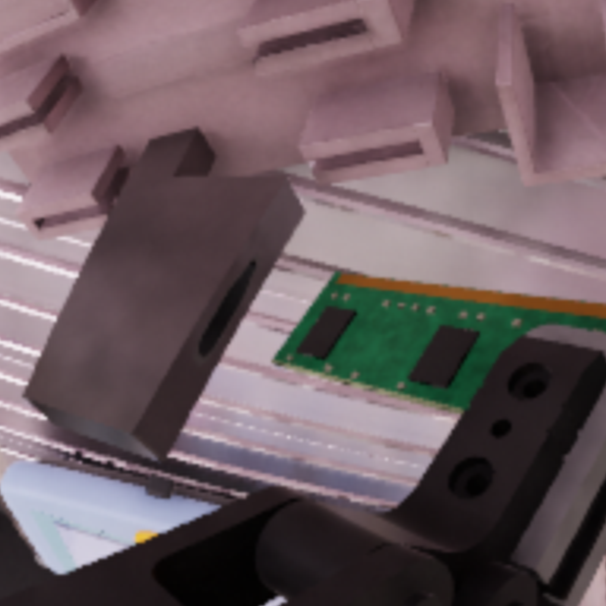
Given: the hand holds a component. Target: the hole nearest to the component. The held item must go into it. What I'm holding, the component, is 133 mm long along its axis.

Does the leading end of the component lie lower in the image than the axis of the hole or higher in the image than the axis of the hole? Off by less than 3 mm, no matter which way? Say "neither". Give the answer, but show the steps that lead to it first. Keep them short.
Leading end at [305, 317], hole at [228, 307]
Gap along the axis ≈ 20.9 mm
Pushed straight in, it lands at [234, 308]
Its miss has a component of 0.4 px toward the bottom of the picture
Scale that way ≈ 4.25 px/mm
Offset = 0.4 / 4.25 = 0.1 mm
=> neither

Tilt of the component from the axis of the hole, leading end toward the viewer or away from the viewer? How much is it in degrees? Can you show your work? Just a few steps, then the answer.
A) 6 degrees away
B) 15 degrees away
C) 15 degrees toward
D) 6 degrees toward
If it were straight, the component would be seen about 55° from end-on
It's seen about 40° from end-on
Its tail end leans 55 - 40 = 15° toward the viewer, so its leading end points away from the viewer
=> B

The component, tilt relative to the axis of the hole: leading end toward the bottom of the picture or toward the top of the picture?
up
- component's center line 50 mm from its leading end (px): [487, 351]
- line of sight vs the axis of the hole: 49 degrees
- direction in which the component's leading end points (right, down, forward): [-0.79, -0.08, 0.61]
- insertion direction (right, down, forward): [-0.92, -0.07, 0.39]
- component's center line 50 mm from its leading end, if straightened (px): [520, 342]
